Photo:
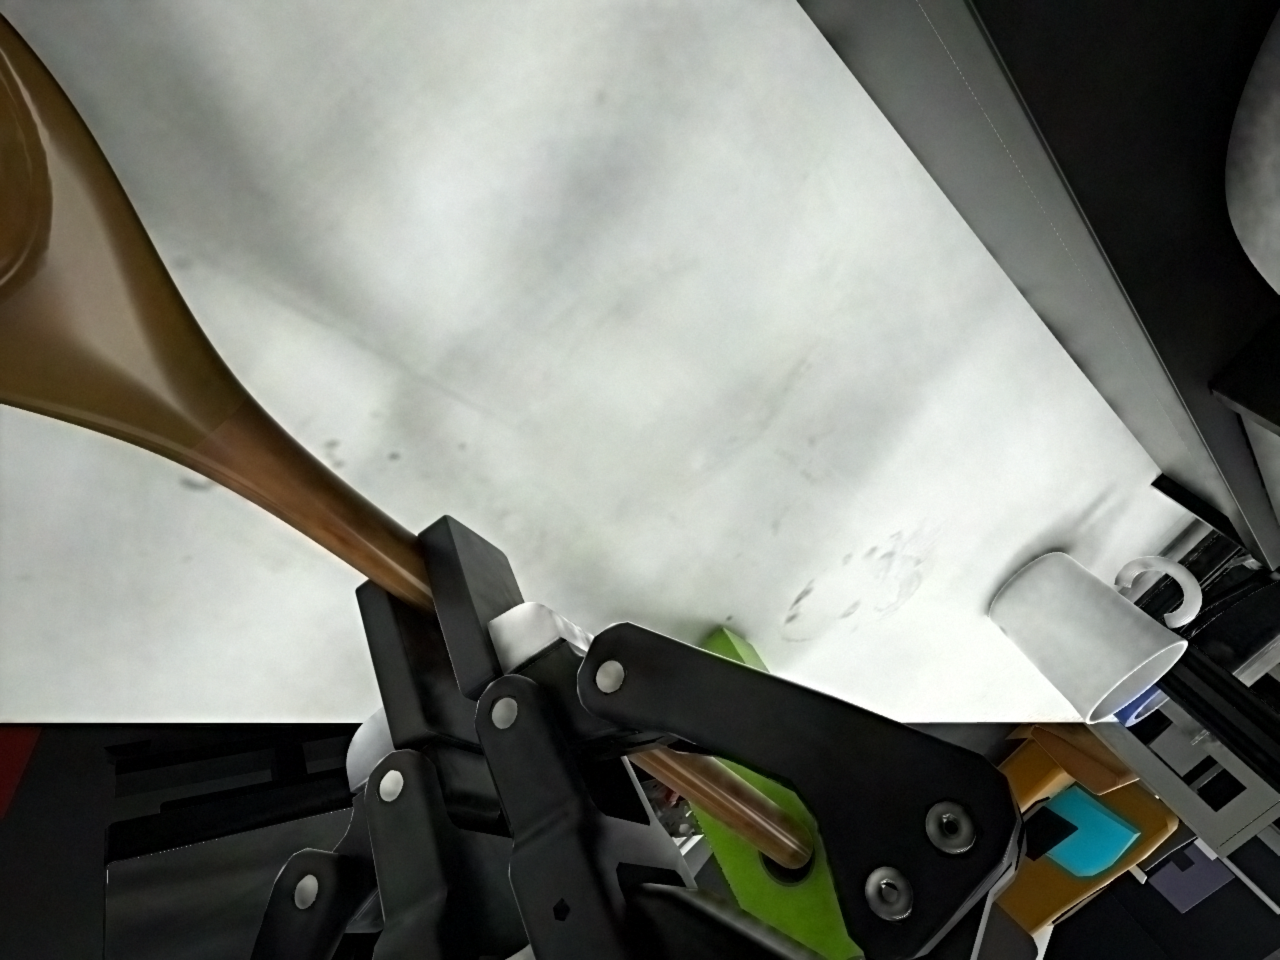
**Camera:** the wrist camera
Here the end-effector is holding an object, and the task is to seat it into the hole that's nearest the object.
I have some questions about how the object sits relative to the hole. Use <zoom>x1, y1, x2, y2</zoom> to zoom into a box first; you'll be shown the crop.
<zoom>730, 780, 870, 920</zoom>
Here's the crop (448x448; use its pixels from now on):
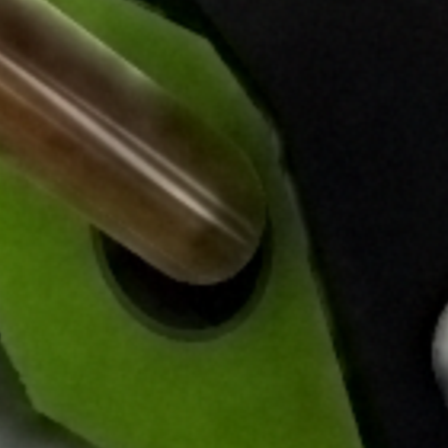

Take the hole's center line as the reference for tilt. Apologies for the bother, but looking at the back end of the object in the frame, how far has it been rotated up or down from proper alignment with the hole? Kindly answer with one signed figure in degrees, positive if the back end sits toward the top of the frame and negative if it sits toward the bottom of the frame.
+12°

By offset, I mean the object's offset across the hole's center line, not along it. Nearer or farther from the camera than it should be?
nearer

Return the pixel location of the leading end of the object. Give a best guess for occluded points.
x=203, y=210

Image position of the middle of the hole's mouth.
x=180, y=230

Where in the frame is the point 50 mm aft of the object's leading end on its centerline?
x=24, y=78

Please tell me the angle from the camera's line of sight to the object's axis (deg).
24°

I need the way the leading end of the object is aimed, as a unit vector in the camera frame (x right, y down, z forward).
[0.50, 0.58, 0.64]

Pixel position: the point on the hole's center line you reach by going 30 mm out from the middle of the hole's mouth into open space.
x=74, y=219

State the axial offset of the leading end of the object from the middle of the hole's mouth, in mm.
4 mm

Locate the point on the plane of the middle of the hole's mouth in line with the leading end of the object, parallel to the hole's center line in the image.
x=217, y=212

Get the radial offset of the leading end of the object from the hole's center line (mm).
5 mm
